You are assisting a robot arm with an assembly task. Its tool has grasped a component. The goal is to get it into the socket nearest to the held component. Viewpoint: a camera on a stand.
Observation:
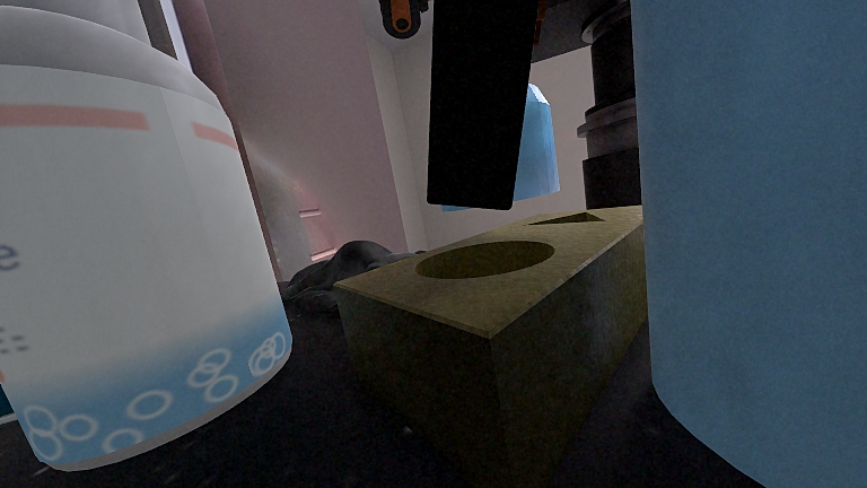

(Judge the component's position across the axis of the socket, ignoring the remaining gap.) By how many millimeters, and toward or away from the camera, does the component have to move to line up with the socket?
14.8 mm toward the camera.

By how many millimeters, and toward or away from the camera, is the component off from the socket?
14.8 mm away from the camera.

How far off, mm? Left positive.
-7.5 mm

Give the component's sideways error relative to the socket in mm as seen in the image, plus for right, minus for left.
+7.5 mm

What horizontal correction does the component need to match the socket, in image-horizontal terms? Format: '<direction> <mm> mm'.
left 7.5 mm
